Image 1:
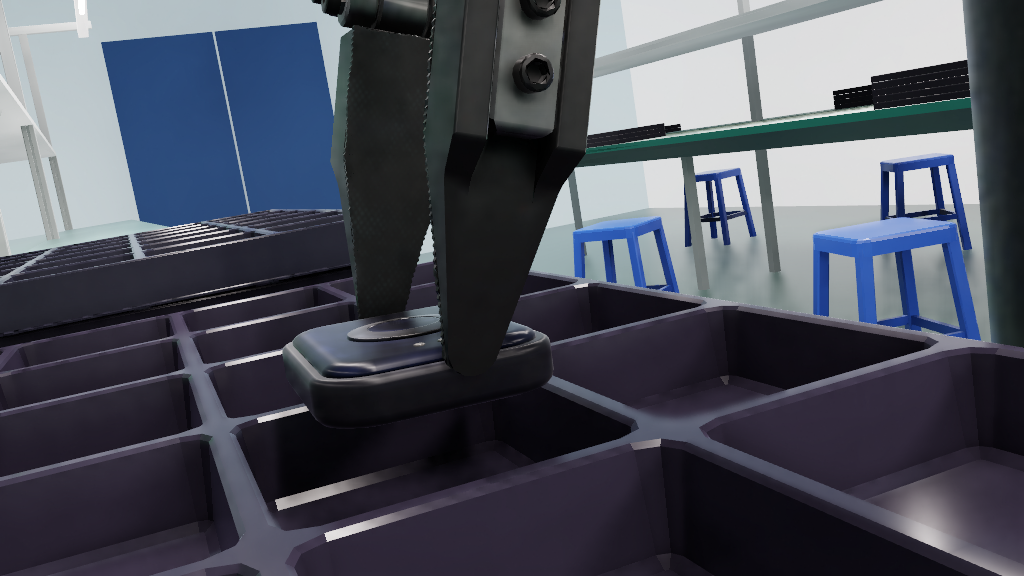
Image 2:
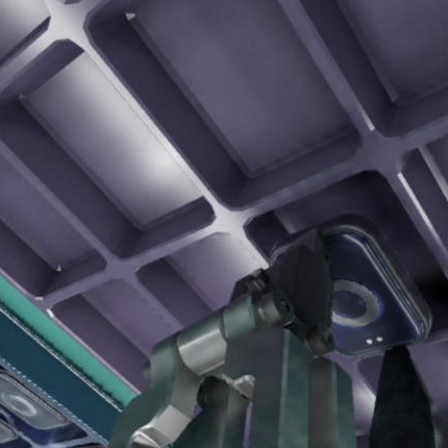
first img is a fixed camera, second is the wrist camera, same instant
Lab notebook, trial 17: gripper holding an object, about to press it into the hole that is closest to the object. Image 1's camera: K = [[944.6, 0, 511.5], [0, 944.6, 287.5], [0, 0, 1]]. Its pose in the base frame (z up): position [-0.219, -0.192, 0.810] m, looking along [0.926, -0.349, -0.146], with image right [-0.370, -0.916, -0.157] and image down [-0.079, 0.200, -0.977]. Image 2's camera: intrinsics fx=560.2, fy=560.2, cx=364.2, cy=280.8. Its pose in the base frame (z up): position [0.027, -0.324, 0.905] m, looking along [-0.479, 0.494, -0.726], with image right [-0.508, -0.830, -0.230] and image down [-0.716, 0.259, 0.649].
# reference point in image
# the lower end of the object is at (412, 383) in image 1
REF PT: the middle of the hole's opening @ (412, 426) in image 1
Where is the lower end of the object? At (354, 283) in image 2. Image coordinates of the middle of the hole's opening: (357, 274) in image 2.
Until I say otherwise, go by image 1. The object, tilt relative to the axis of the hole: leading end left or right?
left
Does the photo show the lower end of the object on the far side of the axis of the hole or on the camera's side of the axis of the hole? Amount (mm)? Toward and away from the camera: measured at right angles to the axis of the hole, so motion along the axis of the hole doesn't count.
far side, 2.2 mm
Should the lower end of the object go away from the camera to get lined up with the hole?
no
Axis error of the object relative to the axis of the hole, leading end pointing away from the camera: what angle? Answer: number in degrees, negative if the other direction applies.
0
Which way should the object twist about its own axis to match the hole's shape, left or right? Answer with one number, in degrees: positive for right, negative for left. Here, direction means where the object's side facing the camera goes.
1
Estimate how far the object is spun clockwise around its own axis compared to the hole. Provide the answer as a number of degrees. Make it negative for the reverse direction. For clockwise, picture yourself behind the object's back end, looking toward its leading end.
1
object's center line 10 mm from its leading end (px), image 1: (404, 327)
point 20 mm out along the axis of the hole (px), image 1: (391, 315)
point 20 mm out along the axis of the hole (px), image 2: (342, 315)
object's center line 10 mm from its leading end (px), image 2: (347, 303)
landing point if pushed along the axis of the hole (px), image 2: (359, 269)
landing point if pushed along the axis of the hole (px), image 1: (419, 421)
